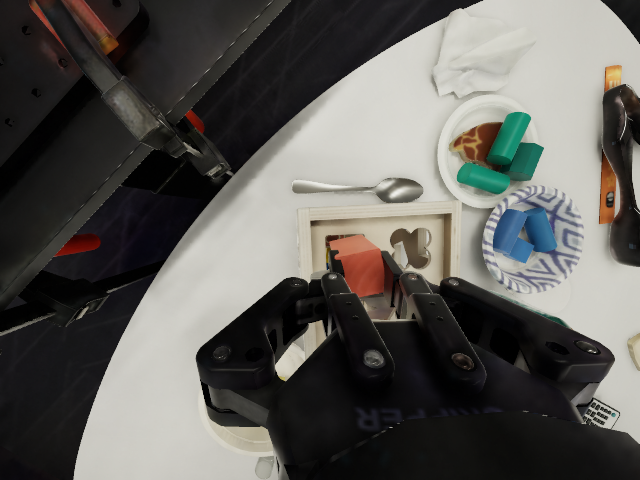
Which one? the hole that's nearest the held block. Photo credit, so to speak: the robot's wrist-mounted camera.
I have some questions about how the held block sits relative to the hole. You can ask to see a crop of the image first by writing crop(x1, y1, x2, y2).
crop(290, 200, 390, 300)
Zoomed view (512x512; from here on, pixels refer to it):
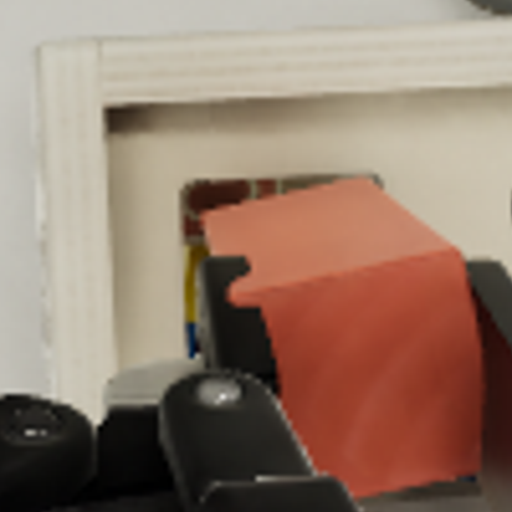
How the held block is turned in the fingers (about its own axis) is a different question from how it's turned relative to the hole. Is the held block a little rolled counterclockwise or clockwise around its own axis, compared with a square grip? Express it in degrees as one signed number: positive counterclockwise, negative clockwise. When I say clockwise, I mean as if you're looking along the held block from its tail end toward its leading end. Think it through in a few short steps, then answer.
Across its leading end, its midline runs from (219, 293) to (384, 255)
Square in the fingers, that would run from (217, 274) to (386, 274)
So it's rolled about 13° counterclockwise
So: 13
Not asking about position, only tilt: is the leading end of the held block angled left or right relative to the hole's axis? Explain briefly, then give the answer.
Leading end at (301, 274)
50 mm back along its center line: (352, 359)
If it were straight, that would be at (388, 341)
The difference has a component of 35.0 px left
At about 7.52 px/mm, that's 35.0 / 7.52 = 4.7 mm
Its tail end leans asin(4.7 / 50) = 5° that way, so its leading end points right
So: Right
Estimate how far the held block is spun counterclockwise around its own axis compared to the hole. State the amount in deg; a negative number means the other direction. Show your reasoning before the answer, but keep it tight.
Across its leading end, its midline runs from (219, 293) to (384, 255)
Matched to the hole, that would run from (217, 278) to (386, 271)
So it's rolled about 11° counterclockwise
So: 11
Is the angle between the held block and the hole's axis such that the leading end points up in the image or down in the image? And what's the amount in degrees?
Up, 3°
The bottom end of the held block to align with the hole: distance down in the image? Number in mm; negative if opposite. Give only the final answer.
1.0
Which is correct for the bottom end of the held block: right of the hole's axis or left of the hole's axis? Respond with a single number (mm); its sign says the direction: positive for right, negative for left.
2.5
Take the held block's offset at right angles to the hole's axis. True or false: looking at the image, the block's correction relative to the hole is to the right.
False
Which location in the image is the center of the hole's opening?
(284, 278)
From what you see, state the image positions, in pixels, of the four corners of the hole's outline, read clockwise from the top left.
(179, 182), (381, 171), (385, 370), (188, 385)
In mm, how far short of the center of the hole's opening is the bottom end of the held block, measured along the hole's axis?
Can't tell exactly at this size: roughly 0 to 9 mm. A closer look would help.
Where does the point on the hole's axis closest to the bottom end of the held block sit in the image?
(287, 280)
